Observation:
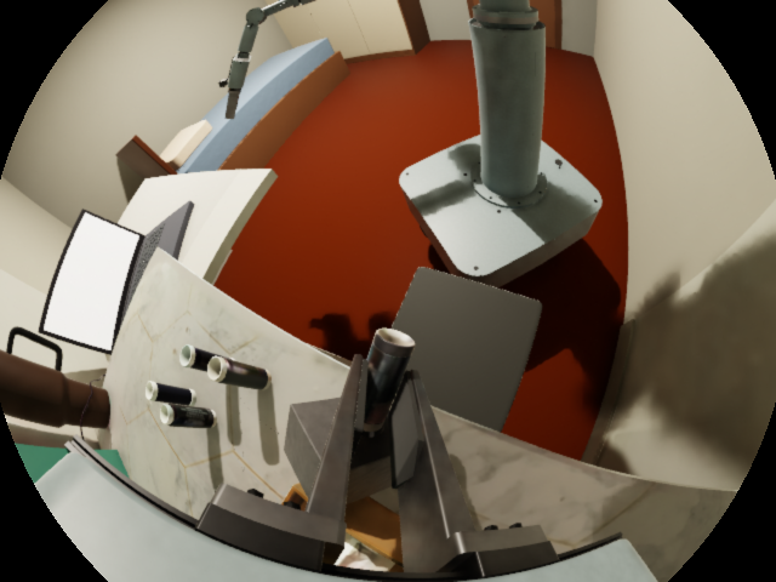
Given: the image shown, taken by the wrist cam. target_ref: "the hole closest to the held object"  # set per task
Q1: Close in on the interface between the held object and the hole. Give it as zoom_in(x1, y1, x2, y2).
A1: zoom_in(300, 310, 460, 470)
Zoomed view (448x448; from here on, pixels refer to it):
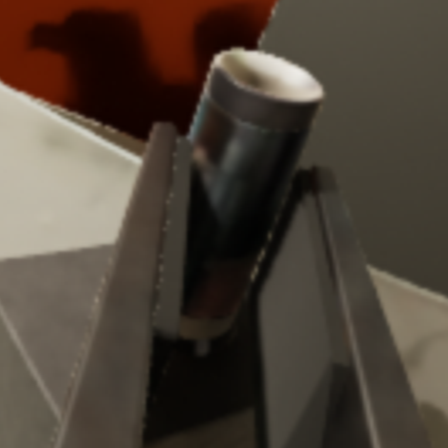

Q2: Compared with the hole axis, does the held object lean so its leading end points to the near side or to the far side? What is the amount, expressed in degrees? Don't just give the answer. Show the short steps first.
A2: If it were straight, the held object would be seen about 48° from end-on
It's seen about 51° from end-on
Its back end leans 51 - 48 = 3° to the far side, so its leading end points to the near side
=> Near side, 3°
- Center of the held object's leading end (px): [184, 306]
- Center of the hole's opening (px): [180, 311]
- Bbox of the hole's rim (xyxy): [122, 271, 237, 354]
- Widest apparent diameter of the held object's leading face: 100 px
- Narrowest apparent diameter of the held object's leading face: 60 px
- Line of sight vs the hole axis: 48°
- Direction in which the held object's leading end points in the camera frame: [-0.31, 0.93, 0.21]
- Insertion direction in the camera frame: [-0.30, 0.92, 0.27]
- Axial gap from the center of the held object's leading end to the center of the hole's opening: 1.9 mm
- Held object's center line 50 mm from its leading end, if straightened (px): [266, 90]
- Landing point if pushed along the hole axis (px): [182, 313]
